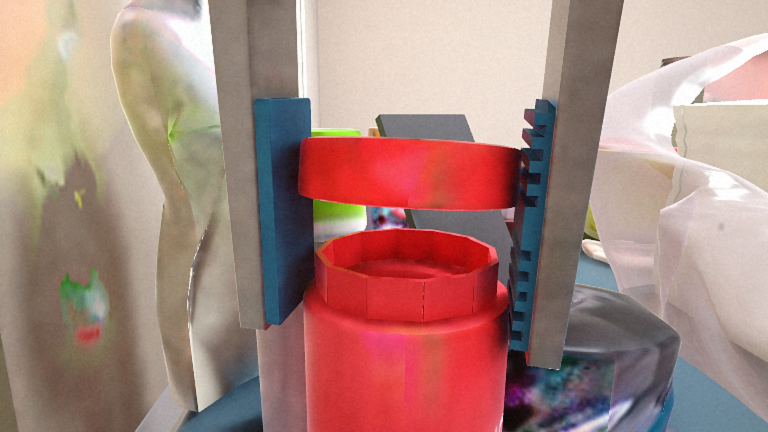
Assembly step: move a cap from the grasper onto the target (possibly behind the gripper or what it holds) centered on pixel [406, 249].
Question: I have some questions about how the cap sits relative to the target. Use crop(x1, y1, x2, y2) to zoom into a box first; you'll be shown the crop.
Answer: crop(250, 30, 590, 370)
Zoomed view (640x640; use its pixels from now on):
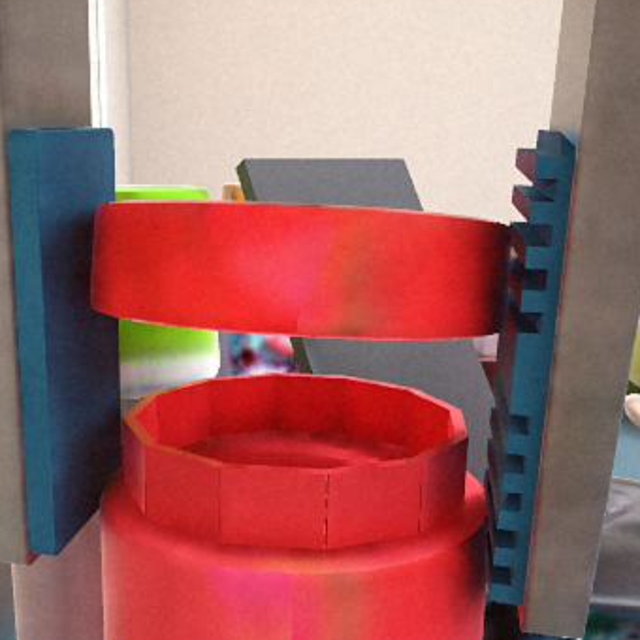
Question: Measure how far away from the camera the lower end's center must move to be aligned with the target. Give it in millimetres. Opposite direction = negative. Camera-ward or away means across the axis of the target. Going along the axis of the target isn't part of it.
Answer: 1.7
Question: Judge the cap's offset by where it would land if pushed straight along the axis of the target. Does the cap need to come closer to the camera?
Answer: No.
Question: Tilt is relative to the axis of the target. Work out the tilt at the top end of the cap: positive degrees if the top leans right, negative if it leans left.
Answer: +2°
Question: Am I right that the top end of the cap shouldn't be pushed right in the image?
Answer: Yes
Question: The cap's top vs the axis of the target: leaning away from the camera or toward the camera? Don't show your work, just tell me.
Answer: away
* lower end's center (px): (295, 318)
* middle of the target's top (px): (294, 413)
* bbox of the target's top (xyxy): [123, 373, 467, 473]
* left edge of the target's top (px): (127, 410)
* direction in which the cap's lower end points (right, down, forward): [-0.05, 0.99, 0.11]
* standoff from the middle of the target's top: 12.0 mm
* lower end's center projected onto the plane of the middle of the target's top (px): (293, 417)
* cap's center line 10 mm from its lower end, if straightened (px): (296, 232)
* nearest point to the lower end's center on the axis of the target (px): (296, 316)
